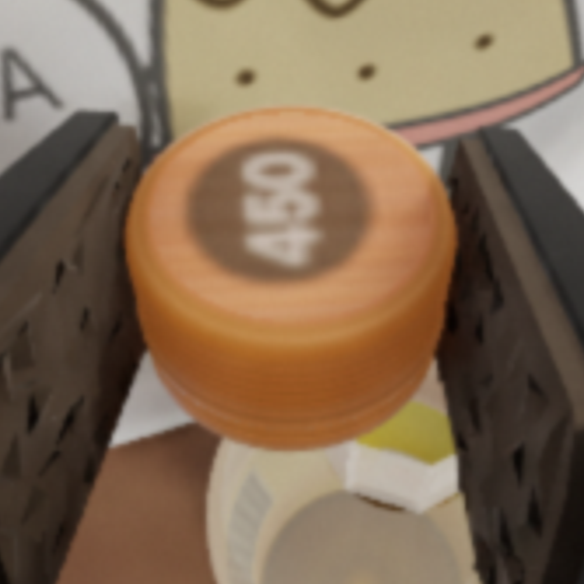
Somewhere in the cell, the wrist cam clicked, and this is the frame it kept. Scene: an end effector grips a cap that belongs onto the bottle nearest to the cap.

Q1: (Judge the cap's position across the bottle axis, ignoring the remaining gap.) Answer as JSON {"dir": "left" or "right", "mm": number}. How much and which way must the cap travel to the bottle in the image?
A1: {"dir": "right", "mm": 14.9}
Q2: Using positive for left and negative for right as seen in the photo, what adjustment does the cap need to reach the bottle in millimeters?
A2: -14.9 mm
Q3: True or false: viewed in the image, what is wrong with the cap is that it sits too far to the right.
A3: False
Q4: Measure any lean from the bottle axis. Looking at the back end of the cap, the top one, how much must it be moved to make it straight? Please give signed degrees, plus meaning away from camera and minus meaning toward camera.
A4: -6°
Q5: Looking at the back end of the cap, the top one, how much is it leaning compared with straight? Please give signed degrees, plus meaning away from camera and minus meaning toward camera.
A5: +6°
